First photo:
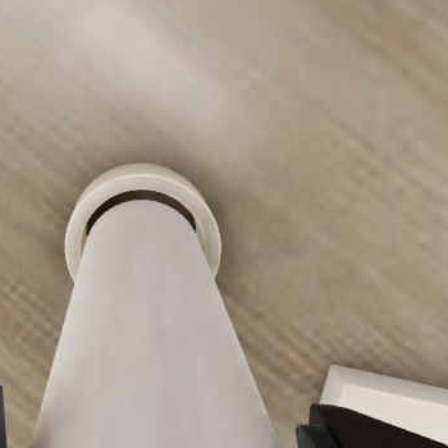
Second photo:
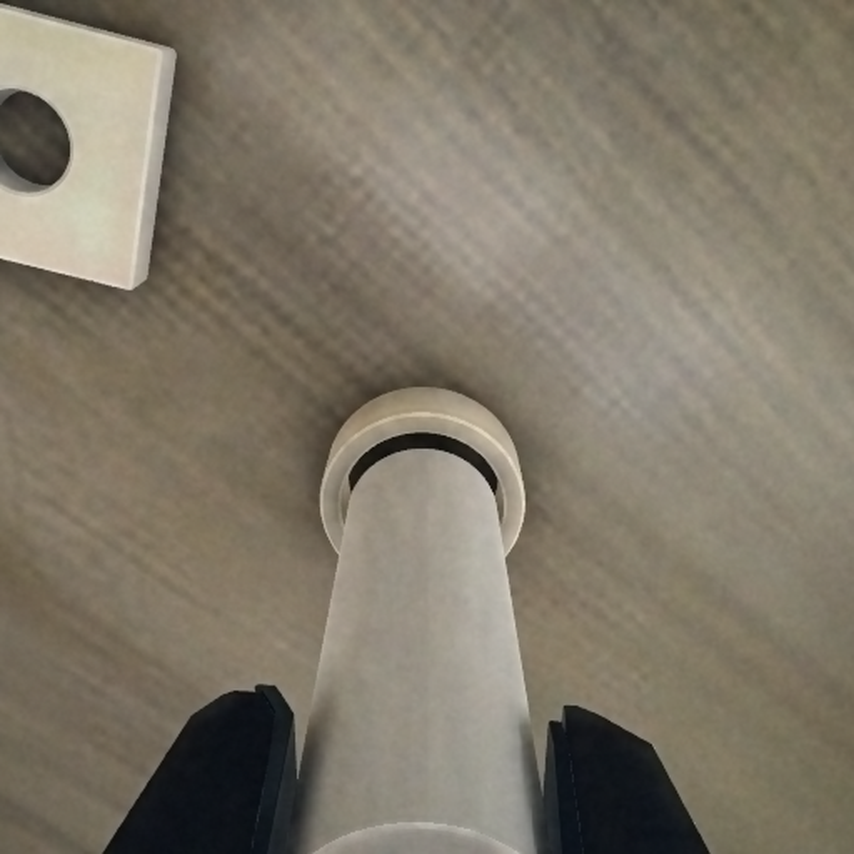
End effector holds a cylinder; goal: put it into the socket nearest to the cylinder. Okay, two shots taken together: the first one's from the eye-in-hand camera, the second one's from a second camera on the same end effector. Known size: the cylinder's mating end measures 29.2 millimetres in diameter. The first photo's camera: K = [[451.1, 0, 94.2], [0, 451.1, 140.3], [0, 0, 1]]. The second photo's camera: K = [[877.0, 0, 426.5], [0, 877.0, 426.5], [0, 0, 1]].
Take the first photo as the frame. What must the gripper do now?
It's lined up and straight, so push it straight in.

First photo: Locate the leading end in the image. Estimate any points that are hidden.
(142, 255)

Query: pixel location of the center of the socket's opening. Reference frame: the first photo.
(142, 250)

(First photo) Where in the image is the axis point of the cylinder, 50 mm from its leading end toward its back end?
(150, 390)

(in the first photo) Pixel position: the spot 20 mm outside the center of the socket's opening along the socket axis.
(145, 285)

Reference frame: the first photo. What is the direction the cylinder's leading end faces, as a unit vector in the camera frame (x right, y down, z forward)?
[0.08, -0.14, 0.99]

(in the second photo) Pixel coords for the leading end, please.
(422, 516)

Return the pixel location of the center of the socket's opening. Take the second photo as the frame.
(422, 509)

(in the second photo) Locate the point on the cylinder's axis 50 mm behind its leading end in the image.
(418, 681)

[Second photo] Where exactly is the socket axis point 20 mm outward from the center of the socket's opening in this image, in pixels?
(420, 561)

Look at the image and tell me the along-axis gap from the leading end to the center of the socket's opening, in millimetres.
2.9 mm

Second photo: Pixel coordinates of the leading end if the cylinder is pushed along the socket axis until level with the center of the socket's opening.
(422, 509)

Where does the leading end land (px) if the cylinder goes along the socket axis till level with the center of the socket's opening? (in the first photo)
(141, 250)
